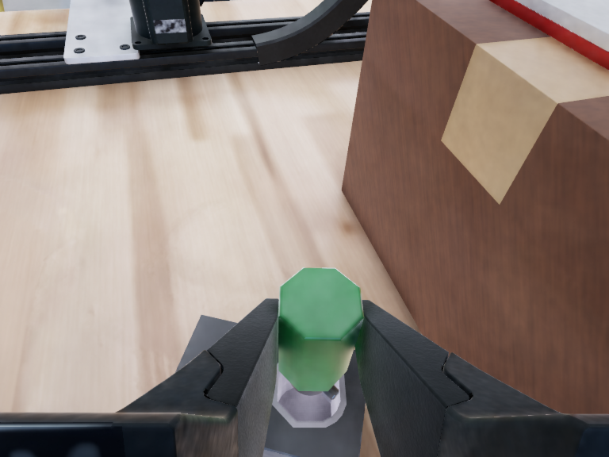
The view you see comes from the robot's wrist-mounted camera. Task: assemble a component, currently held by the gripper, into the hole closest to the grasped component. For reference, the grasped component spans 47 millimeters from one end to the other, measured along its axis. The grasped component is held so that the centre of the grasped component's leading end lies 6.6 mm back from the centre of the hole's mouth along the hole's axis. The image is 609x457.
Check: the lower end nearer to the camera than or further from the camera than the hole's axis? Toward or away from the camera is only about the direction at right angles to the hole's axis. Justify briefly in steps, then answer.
Lower end at (309, 375), hole at (308, 388)
Gap along the axis ≈ 6.6 mm
Pushed straight in, it lands at (308, 383)
Its miss has a component of 4.2 px further from the camera
Scale that way ≈ 2.97 px/mm
Offset = 4.2 / 2.97 = 1.4 mm
=> further

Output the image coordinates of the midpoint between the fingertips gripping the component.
(315, 318)

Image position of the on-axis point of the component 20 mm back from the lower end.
(313, 349)

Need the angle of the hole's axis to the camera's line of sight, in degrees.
21

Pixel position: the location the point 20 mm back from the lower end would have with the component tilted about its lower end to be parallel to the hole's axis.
(313, 347)
